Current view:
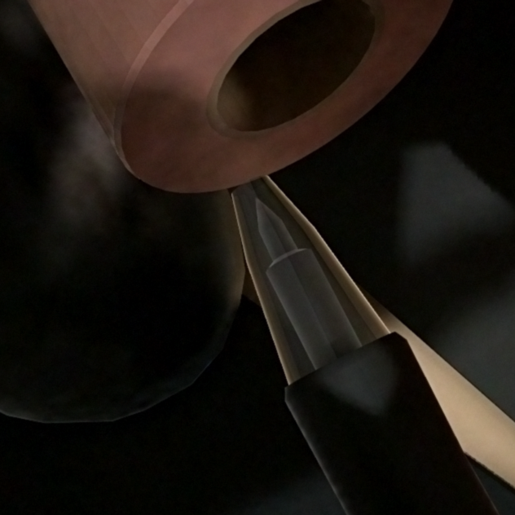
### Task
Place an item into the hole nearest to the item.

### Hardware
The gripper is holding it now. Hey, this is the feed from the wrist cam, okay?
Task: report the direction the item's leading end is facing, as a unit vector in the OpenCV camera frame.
[-0.44, -0.88, 0.18]
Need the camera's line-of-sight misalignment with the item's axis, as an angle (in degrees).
74.7°
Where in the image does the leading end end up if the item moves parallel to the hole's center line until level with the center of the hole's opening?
[222, 144]
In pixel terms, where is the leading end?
[249, 185]
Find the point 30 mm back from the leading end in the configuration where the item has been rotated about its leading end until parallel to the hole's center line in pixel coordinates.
[447, 492]
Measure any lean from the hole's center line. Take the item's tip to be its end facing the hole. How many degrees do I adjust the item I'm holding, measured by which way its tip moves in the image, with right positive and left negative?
-6.0°
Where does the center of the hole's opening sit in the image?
[297, 68]
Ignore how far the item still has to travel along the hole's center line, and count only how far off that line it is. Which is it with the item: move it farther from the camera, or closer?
Move it closer to the camera, 3.4 mm.
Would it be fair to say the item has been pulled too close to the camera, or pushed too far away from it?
pushed
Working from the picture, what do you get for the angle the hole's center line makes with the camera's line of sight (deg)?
61.2°
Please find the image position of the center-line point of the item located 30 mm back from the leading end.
[414, 505]
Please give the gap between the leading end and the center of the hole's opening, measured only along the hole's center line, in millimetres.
4.9 mm
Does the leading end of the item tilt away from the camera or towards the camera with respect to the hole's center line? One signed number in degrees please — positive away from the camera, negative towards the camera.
-8.5
